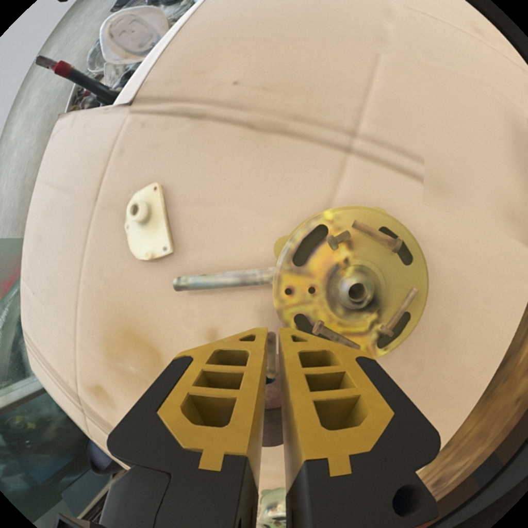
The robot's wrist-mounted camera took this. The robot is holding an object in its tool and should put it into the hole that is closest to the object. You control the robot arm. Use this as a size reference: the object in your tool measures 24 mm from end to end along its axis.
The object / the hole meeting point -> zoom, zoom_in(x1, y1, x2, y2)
zoom_in(220, 300, 320, 400)
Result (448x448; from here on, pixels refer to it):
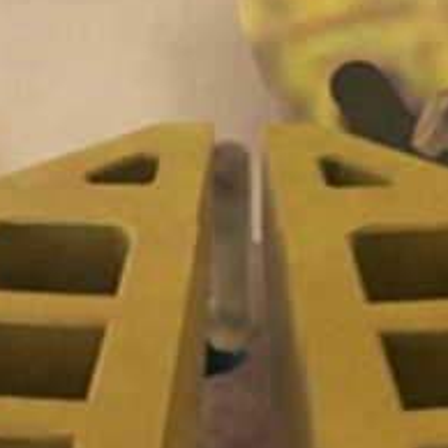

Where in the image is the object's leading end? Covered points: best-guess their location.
(235,328)

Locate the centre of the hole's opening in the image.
(207,348)

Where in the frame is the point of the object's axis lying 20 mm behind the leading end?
(229,186)

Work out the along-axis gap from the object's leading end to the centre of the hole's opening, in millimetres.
4.9 mm

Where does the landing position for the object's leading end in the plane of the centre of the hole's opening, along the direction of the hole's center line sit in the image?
(236,360)

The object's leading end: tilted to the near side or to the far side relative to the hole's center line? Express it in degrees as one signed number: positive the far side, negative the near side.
+6

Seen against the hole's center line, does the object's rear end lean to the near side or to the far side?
Near side

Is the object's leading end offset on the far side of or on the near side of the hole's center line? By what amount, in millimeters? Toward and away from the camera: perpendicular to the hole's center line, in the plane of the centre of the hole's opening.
Near side, 1.8 mm

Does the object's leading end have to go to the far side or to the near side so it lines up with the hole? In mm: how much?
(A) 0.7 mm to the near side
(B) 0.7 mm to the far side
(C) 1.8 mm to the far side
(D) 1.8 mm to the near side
C
